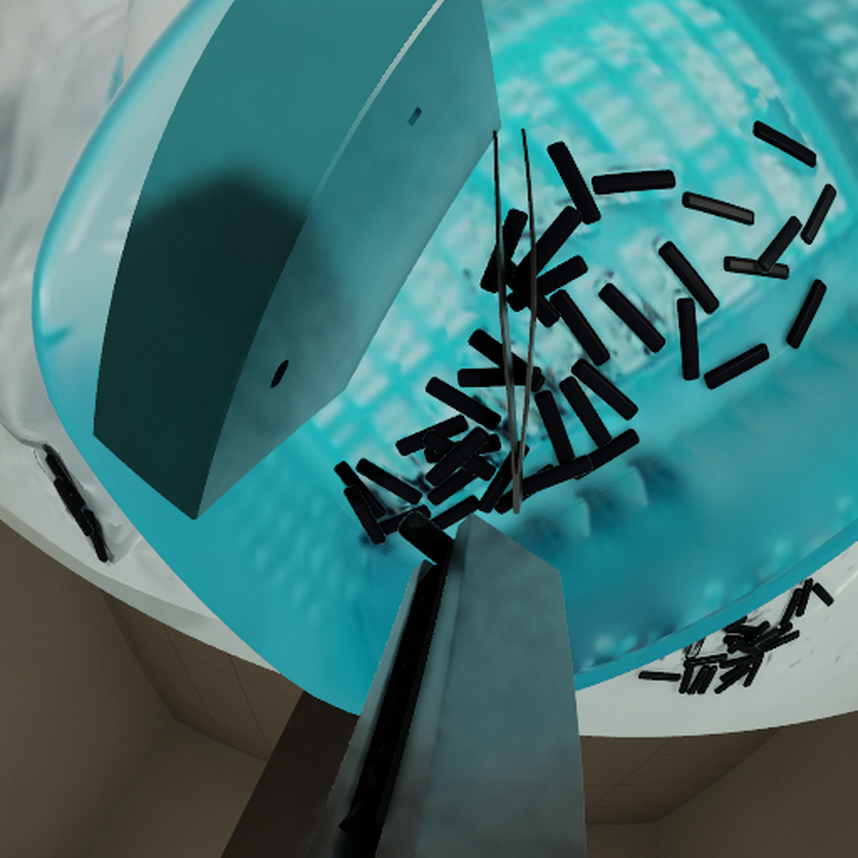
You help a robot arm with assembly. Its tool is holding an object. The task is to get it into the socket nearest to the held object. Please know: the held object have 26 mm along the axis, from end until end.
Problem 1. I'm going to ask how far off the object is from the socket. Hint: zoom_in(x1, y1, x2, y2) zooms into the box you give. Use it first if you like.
zoom_in(60, 250, 440, 630)
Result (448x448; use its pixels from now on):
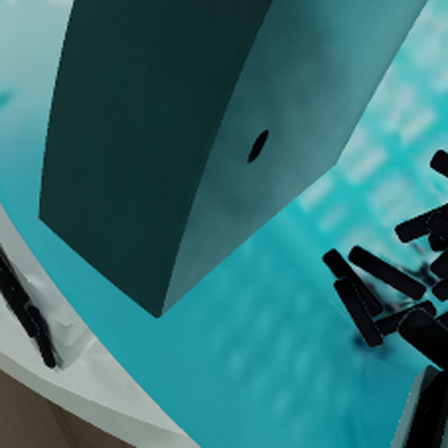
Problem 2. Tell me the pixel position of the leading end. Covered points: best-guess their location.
(404, 316)
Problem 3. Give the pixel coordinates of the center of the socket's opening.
(258, 146)
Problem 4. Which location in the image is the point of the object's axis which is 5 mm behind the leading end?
(431, 338)
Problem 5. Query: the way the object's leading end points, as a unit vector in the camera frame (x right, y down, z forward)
[-0.77, -0.63, 0.04]
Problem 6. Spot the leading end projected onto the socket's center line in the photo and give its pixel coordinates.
(436, 261)
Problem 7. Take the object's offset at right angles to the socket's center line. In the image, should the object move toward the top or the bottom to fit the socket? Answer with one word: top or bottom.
top
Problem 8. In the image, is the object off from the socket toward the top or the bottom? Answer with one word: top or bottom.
bottom
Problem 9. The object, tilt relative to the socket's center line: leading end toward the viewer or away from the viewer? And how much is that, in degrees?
away, 4 degrees
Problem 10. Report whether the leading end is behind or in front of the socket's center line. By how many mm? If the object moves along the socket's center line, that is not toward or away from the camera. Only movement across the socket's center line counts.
in front, 4.0 mm
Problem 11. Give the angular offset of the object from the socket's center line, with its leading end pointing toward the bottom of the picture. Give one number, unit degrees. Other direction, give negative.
-8
